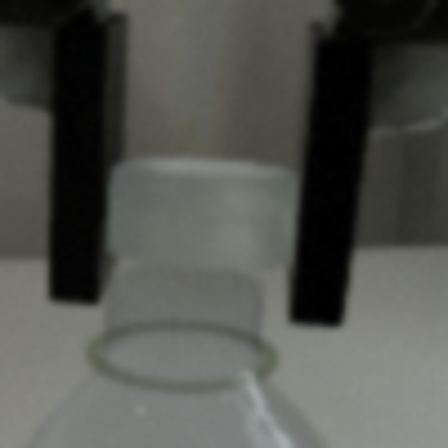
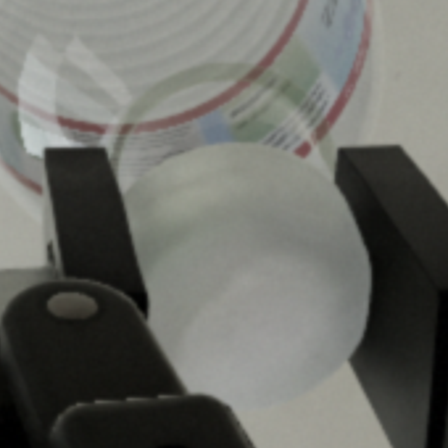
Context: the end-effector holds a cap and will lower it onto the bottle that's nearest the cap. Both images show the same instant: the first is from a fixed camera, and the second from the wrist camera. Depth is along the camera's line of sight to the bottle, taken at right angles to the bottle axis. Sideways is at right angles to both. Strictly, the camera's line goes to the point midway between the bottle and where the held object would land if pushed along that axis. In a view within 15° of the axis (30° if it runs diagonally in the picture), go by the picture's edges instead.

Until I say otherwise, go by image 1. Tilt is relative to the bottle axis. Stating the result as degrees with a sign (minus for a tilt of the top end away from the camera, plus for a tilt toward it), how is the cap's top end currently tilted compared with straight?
-4.3°
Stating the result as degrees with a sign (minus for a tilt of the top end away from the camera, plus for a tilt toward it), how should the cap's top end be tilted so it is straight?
+4.3°
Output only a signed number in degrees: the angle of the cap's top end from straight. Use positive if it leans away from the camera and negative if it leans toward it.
4.3
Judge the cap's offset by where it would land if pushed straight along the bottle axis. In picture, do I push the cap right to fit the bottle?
No
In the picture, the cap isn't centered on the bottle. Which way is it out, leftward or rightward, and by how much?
Rightward, 2 mm
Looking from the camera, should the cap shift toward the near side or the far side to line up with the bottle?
Near side
